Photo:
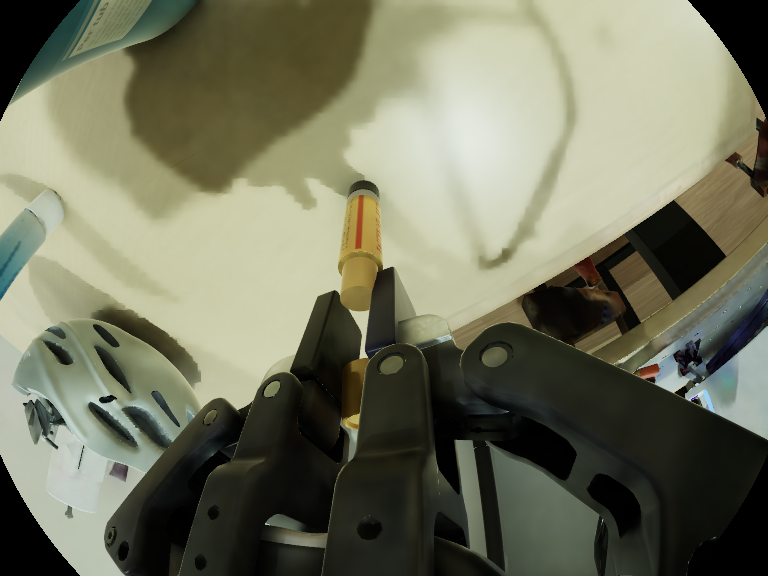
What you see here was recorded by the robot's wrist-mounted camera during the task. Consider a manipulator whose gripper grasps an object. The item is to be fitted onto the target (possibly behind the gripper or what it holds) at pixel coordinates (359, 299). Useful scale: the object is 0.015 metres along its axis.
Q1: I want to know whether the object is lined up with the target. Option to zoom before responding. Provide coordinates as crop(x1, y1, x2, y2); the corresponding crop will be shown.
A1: crop(280, 260, 450, 430)
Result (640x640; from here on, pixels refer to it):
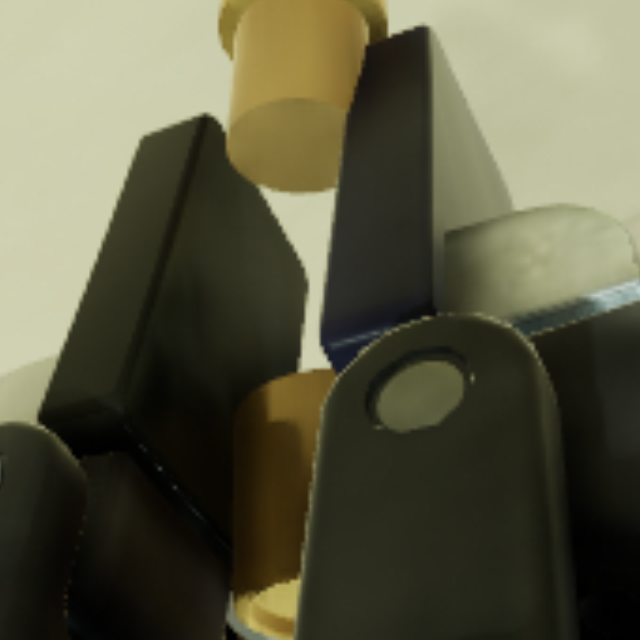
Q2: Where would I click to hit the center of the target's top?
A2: [299, 148]
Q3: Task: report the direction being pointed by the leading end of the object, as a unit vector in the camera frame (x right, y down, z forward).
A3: [-0.07, -0.68, 0.73]
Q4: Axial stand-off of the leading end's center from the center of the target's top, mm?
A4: 19.7 mm
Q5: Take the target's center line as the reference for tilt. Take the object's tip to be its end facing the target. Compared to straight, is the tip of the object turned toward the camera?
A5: No
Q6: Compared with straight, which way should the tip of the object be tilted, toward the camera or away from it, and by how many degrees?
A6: Toward the camera, 4°
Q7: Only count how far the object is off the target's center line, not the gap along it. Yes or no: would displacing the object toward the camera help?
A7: Yes
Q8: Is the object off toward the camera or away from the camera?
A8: away from the camera
